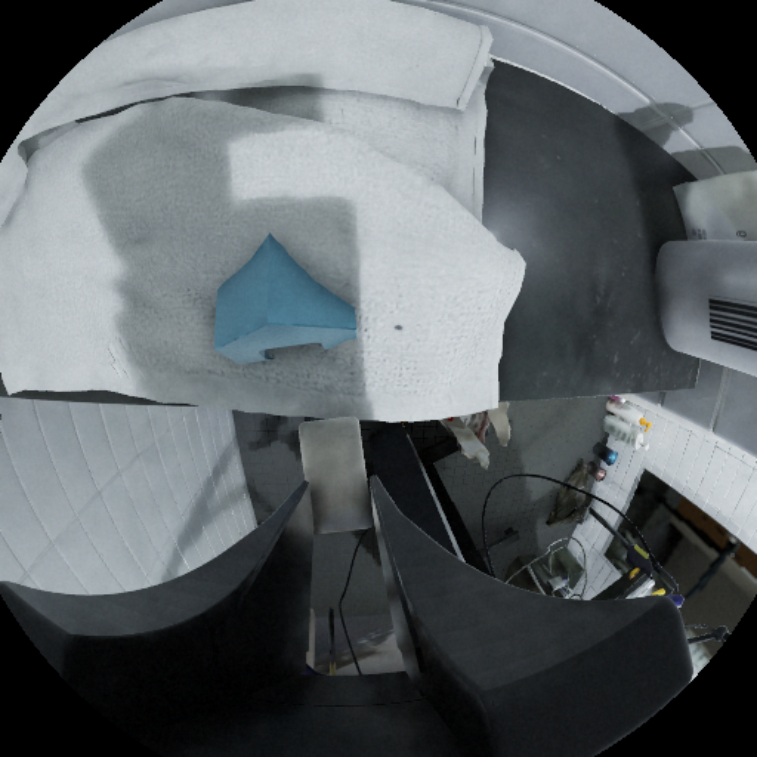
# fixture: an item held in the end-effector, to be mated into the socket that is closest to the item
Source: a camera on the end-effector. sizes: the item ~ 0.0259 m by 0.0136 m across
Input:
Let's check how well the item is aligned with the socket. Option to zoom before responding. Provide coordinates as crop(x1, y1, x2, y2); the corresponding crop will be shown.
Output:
crop(160, 290, 470, 600)
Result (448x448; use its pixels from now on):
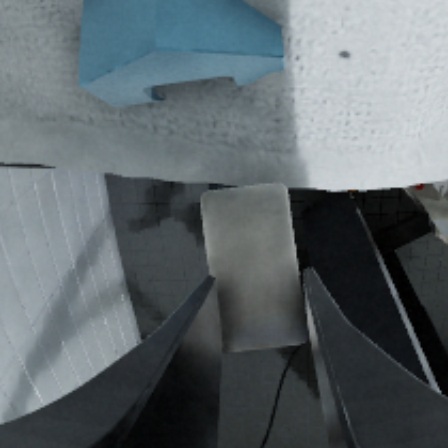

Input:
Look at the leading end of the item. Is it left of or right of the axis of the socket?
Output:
Right

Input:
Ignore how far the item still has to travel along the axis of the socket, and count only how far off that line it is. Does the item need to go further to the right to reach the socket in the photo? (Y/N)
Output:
N

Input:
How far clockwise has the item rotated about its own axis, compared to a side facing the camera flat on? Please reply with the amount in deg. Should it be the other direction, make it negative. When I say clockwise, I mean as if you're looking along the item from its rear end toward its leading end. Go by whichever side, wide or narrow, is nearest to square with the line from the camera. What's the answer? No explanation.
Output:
-6

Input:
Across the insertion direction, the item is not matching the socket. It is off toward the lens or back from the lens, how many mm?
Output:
Back from the lens, 3.9 mm.

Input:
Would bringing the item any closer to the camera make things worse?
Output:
No

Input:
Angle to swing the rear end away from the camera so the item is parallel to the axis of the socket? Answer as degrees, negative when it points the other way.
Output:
+3

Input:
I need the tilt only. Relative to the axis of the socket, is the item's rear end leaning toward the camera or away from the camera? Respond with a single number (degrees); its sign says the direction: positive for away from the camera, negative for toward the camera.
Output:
-3

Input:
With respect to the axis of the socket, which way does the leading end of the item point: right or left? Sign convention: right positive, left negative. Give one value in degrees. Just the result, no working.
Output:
0

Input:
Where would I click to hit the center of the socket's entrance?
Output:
[190, 89]

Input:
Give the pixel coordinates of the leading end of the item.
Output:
[243, 187]

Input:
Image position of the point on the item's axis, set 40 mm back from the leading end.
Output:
[262, 320]

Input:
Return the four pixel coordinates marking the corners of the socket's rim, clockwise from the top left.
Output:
[138, 88], [232, 75], [239, 90], [154, 101]

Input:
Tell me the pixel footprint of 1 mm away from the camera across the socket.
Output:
1.0

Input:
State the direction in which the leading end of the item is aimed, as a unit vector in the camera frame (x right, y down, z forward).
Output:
[-0.15, -0.96, 0.22]

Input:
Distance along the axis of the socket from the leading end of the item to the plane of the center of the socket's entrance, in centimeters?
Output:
3.04 cm

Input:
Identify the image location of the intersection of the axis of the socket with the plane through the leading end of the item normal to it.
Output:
[198, 191]

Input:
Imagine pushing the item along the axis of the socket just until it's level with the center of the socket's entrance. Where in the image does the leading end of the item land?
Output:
[233, 89]
